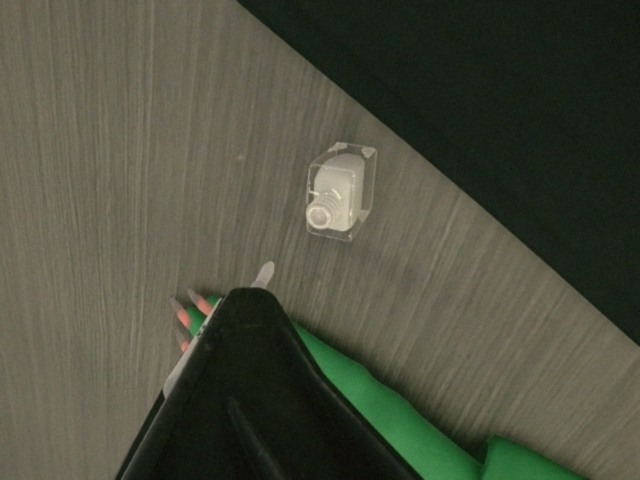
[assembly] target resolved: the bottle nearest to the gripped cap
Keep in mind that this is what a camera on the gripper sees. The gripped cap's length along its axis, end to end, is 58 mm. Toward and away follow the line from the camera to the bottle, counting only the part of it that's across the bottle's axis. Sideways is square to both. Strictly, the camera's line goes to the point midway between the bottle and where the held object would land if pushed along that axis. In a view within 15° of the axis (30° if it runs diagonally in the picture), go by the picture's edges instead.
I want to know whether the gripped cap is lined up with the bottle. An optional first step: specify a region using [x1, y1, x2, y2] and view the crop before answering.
[210, 140, 360, 290]
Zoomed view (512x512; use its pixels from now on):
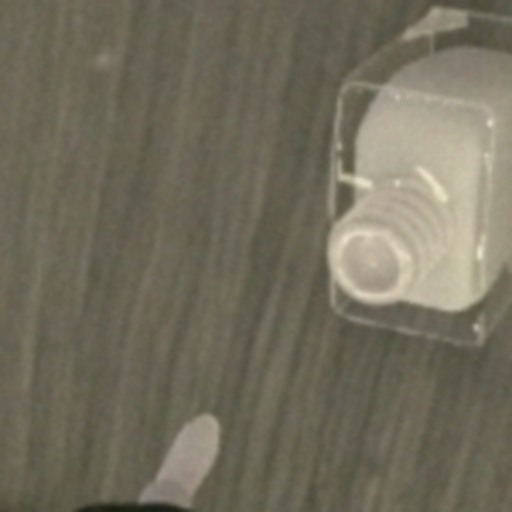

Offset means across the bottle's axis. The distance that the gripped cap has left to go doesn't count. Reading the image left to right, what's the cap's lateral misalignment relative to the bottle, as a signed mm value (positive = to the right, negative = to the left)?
-1.1 mm

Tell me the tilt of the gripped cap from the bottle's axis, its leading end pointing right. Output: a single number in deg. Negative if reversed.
-8

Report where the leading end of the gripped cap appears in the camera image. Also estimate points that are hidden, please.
x=209, y=425

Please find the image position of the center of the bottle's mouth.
x=368, y=265

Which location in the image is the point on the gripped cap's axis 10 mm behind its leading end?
x=175, y=485

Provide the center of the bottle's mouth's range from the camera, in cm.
19.6 cm

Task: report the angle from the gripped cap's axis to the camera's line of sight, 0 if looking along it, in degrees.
38 degrees

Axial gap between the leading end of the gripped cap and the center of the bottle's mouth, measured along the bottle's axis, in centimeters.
3.95 cm

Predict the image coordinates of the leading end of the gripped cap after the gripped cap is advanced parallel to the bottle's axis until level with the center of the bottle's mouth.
x=368, y=251

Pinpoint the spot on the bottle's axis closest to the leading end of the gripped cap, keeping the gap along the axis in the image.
x=210, y=440
